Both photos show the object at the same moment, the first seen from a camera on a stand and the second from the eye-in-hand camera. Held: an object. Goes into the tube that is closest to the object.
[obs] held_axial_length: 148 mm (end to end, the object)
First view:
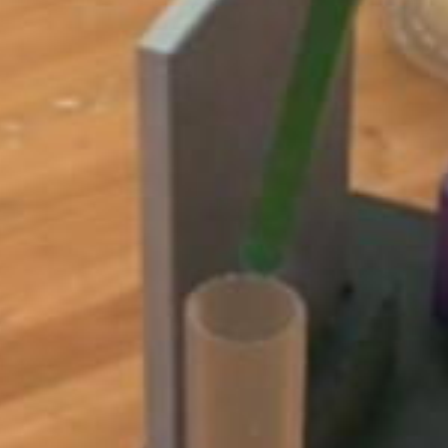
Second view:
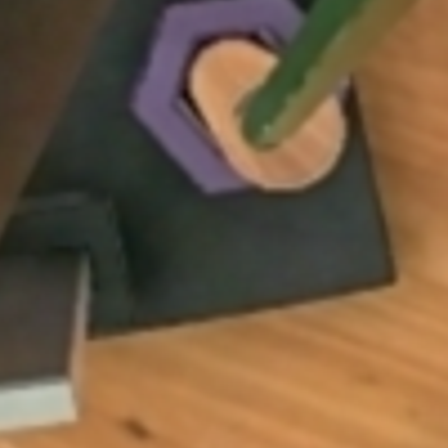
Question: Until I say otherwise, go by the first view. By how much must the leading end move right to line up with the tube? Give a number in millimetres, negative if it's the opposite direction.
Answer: -1.4
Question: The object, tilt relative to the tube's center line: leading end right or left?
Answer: Left
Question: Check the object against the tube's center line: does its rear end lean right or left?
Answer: Right
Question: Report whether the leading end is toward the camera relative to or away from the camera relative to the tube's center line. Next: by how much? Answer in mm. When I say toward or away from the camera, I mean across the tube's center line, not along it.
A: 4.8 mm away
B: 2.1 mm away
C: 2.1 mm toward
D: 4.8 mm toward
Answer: B
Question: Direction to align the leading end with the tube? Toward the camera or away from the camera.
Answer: Toward
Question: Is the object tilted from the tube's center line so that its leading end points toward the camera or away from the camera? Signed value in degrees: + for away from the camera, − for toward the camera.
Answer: 9
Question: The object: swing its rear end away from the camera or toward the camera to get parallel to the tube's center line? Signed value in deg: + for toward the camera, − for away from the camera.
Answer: -9
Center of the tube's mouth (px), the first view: (245, 309)
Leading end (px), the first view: (258, 269)
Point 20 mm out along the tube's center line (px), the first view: (246, 151)
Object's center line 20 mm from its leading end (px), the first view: (297, 134)
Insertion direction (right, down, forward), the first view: [-0.09, 0.71, 0.70]
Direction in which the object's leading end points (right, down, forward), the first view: [-0.28, 0.57, 0.77]
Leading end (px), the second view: (260, 132)
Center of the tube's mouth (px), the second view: (282, 129)
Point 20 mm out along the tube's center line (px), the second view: (303, 149)
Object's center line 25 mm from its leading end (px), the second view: (293, 90)
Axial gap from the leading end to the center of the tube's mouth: 3.7 mm
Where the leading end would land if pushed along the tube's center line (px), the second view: (257, 128)
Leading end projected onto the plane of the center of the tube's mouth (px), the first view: (258, 297)
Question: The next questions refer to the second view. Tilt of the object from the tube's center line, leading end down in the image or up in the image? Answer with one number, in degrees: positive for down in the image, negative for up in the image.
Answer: 14
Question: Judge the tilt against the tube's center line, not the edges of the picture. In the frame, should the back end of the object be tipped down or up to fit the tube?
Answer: down
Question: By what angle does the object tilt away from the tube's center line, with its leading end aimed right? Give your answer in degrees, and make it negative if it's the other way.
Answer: -2
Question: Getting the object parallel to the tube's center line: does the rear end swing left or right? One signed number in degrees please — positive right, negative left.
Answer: -2
